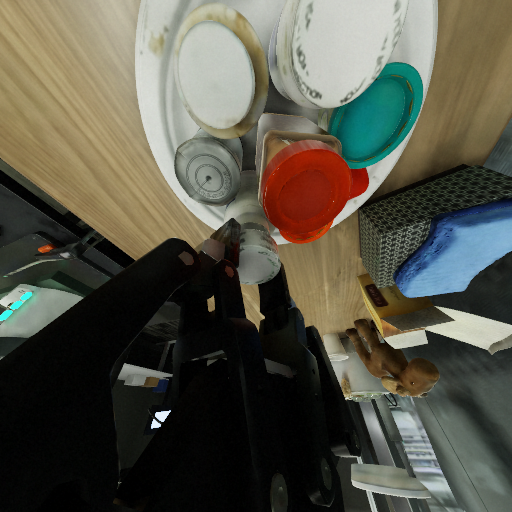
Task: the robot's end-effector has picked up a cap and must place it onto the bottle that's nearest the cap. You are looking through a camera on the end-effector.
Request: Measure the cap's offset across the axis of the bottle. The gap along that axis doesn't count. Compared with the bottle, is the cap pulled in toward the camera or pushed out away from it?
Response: Pulled in
